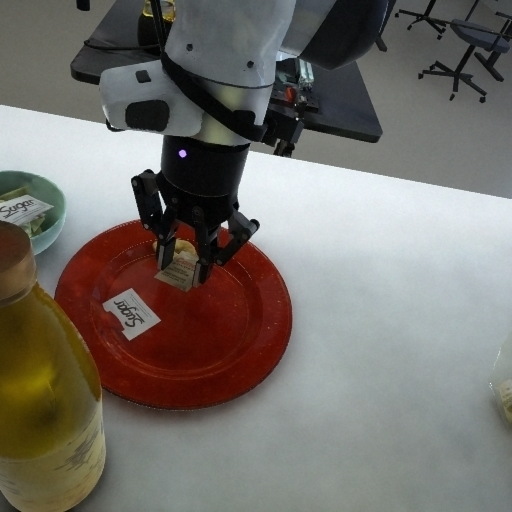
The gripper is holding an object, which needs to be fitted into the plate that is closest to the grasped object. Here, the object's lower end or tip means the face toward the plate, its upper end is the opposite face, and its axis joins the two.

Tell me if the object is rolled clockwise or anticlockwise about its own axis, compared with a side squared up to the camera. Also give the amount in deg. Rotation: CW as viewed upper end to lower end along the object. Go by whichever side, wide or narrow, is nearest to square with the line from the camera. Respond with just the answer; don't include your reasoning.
Clockwise, 25 degrees

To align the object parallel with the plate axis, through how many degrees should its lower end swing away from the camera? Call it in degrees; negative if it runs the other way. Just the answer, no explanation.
+8

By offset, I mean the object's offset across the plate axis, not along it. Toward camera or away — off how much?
22.4 mm away from the camera.

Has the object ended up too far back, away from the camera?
Yes
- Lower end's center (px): (185, 270)
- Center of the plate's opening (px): (180, 296)
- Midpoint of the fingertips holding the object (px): (180, 275)
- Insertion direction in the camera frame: [-0.23, 0.66, 0.71]
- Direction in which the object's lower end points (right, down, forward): [-0.23, 0.76, 0.61]
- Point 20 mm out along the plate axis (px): (182, 285)
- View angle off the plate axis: 37 degrees
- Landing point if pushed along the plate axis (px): (183, 281)
